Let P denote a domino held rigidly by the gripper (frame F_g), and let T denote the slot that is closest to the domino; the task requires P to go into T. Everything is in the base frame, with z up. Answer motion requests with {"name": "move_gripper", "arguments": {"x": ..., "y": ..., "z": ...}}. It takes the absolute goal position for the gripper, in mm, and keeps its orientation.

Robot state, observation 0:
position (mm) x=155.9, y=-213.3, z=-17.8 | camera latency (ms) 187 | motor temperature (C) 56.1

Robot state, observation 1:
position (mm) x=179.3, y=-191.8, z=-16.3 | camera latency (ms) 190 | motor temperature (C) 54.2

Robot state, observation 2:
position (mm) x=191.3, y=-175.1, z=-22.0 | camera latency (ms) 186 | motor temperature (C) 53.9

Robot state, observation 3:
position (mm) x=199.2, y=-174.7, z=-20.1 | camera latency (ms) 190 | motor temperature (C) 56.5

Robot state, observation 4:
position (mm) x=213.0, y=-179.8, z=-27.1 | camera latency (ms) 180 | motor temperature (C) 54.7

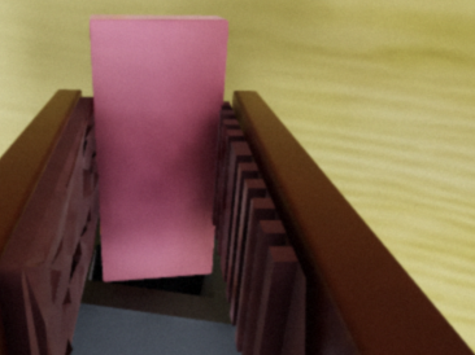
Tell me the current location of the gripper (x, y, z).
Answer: x=213.0, y=-179.8, z=-27.1
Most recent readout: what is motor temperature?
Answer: 54.7 C
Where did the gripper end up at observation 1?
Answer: x=179.3, y=-191.8, z=-16.3
